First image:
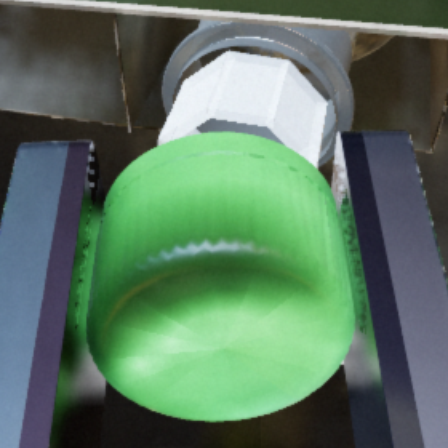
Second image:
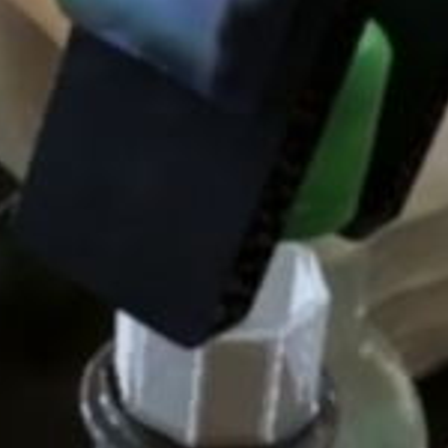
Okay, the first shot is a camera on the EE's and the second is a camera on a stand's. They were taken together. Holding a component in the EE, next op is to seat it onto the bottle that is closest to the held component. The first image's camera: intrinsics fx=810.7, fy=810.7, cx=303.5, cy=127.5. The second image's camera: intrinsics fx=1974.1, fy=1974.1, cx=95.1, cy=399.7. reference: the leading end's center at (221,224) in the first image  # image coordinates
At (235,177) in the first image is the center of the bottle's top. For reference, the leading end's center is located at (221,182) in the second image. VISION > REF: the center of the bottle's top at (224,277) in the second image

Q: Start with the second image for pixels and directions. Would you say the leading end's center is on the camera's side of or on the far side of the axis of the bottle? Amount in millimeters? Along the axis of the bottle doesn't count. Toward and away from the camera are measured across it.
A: far side, 1 mm

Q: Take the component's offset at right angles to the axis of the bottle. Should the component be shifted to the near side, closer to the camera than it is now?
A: Yes

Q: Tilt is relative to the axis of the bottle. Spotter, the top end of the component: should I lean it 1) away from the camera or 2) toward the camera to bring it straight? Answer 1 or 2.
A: 2

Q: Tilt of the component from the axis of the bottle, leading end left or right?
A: left
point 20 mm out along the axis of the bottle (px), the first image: (196,300)
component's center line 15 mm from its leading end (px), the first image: (222,331)
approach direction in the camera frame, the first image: [0.13, -0.58, 0.81]
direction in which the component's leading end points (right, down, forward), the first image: [-0.09, -0.58, 0.81]
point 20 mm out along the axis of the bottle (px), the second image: (242,102)
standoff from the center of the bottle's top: 10 mm
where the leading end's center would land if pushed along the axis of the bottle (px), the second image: (213,269)
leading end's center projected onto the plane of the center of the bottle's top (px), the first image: (239,167)

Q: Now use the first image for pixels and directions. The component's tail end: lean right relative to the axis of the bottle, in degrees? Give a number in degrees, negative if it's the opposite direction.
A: 12
